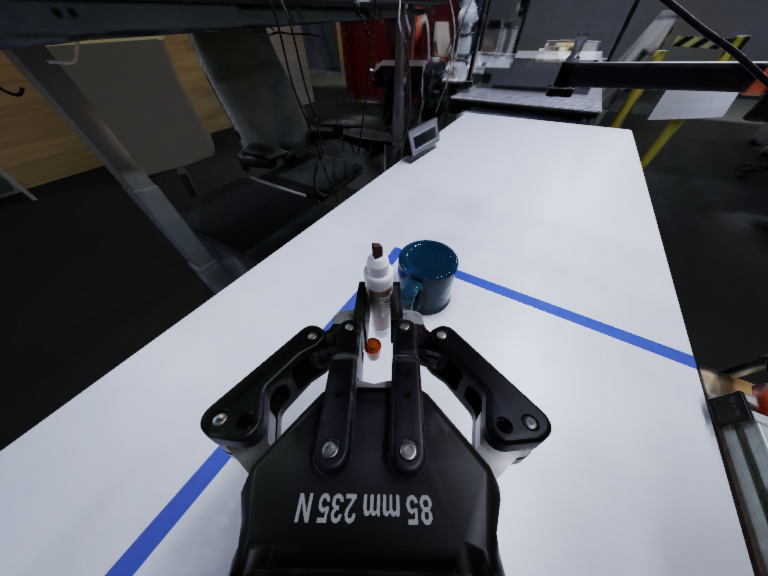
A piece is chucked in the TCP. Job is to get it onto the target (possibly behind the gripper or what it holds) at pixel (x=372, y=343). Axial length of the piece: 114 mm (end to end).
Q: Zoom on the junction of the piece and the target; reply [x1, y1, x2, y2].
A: [330, 280, 430, 380]
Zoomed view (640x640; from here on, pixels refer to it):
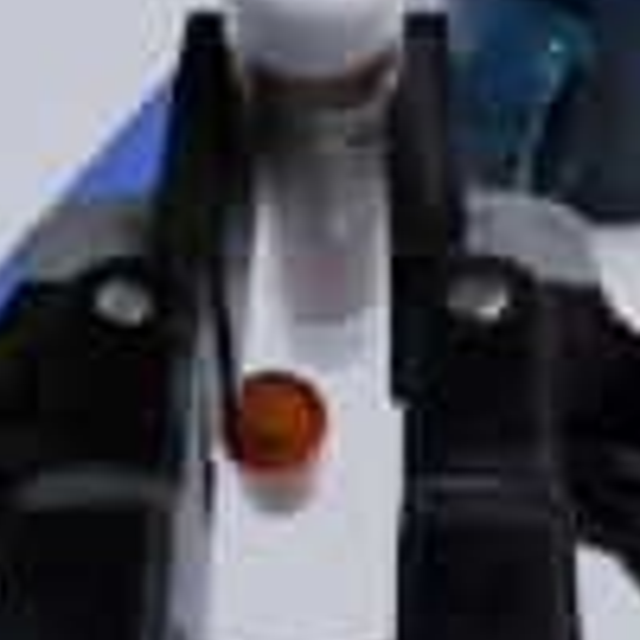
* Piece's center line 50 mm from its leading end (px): [321, 149]
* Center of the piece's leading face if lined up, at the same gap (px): [251, 276]
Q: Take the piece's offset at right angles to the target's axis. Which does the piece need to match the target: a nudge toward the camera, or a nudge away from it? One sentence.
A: It needs a nudge away from the camera.
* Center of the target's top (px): [269, 404]
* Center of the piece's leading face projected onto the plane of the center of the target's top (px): [338, 437]
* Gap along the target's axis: 39.2 mm
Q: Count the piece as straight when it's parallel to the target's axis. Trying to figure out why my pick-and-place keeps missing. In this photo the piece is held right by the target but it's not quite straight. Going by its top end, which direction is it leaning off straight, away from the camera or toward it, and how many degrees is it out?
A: Toward the camera, 10°
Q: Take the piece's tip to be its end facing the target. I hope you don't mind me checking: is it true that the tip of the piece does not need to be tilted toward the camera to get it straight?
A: No
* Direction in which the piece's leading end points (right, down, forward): [0.01, 0.52, 0.86]
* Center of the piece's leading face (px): [330, 310]
